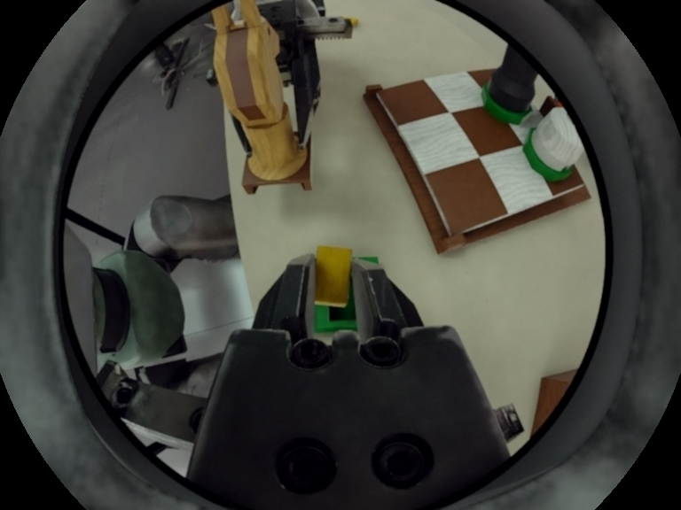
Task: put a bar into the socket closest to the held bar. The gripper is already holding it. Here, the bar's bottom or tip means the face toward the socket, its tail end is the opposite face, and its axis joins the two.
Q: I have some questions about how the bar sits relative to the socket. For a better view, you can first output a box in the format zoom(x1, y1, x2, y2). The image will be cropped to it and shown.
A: zoom(260, 210, 410, 360)
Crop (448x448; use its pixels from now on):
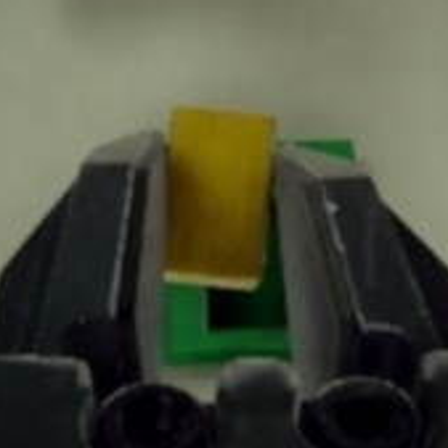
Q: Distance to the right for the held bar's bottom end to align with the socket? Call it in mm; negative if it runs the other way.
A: 5.9
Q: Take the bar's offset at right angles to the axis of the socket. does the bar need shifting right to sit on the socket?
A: yes
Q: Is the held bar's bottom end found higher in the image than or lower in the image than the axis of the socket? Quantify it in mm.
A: higher, 6.8 mm
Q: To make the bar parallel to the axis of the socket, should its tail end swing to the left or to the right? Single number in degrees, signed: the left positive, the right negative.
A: 1
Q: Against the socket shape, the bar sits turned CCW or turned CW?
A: CW
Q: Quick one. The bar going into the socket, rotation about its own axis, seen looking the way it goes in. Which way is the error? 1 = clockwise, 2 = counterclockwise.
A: 1
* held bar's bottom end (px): x=216, y=207
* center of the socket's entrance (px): x=249, y=256
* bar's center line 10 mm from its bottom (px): x=216, y=196
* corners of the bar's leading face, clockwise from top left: x=177, y=128, x=271, y=137, x=256, y=289, x=159, y=279
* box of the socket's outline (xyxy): [199, 182, 300, 332]
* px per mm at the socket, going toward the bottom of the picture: 5.3
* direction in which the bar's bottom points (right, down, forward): [-0.03, 0.27, 0.96]
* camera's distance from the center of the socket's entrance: 13.8 cm
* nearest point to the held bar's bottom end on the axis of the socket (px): x=252, y=248
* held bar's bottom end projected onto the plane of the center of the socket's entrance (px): x=217, y=220
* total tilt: 1°
